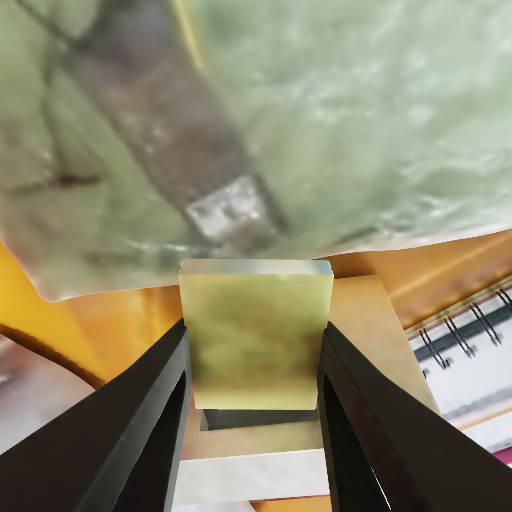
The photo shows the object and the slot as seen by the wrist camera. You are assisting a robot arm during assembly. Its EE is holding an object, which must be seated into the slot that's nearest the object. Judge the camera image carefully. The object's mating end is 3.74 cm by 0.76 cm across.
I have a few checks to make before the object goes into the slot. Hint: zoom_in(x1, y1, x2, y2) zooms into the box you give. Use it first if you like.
zoom_in(120, 222, 410, 512)
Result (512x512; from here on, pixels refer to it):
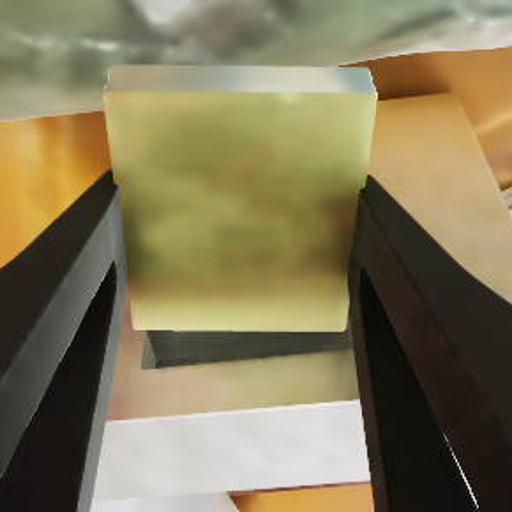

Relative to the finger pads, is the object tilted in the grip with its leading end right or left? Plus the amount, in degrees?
Right, 1°

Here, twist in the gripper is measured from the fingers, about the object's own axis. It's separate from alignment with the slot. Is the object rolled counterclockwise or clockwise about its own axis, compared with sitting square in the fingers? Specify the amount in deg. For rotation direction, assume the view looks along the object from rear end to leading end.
0°

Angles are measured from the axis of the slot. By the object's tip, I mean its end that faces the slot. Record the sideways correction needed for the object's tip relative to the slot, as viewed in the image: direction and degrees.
Right, 9°

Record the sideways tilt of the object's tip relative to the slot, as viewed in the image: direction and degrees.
Left, 9°

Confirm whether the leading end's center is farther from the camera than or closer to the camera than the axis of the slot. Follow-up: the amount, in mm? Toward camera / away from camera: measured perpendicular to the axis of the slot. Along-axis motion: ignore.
Closer, 0.2 mm
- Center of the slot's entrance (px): (244, 339)
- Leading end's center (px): (239, 315)
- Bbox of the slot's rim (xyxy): [139, 309, 351, 370]
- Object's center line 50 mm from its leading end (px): (241, 84)
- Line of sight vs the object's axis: 38°
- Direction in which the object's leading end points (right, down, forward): [-0.01, 0.85, 0.53]
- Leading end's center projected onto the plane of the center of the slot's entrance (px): (244, 340)
